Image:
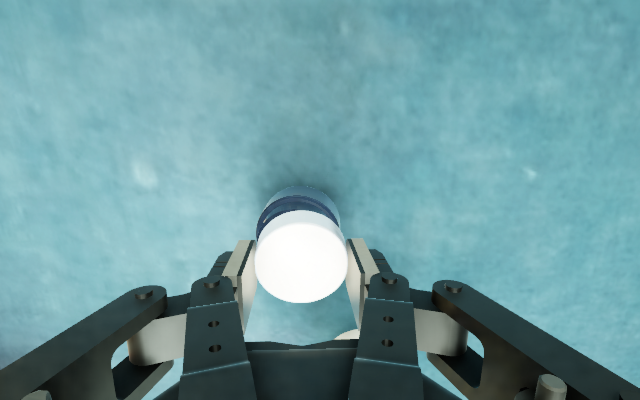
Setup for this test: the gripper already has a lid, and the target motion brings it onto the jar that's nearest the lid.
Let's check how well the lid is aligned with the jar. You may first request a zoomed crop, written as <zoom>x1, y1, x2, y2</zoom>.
<zoom>230, 140, 410, 320</zoom>
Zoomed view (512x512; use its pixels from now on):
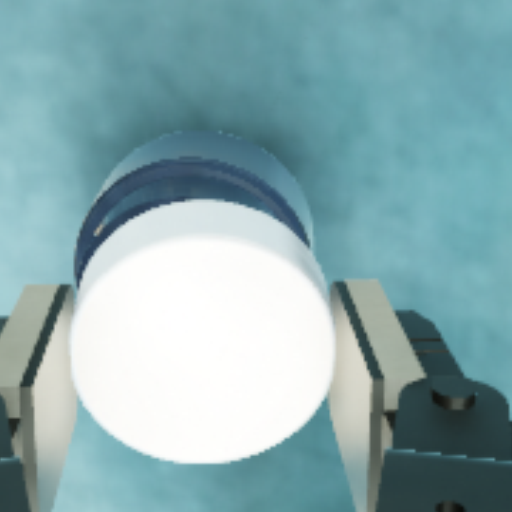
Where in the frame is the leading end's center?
[203, 314]
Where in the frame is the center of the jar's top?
[185, 302]
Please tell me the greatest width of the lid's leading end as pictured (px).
253 px
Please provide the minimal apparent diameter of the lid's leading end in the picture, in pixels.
217 px
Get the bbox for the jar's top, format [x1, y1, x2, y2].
[76, 197, 296, 399]
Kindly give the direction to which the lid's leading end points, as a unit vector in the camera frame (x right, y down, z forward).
[-0.05, -0.39, 0.92]
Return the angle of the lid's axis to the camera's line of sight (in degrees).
31°
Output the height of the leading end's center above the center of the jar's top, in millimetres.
3.5 mm
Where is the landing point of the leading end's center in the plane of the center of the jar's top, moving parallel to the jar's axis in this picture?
[205, 304]
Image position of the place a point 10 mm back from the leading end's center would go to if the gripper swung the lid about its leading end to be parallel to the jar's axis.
[197, 343]
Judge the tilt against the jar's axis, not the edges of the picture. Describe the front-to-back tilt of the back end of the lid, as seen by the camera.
Leaning away from the camera
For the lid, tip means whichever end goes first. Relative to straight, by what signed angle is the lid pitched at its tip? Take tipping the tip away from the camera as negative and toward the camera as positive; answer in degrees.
+4°
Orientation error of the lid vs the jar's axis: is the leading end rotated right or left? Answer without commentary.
Left
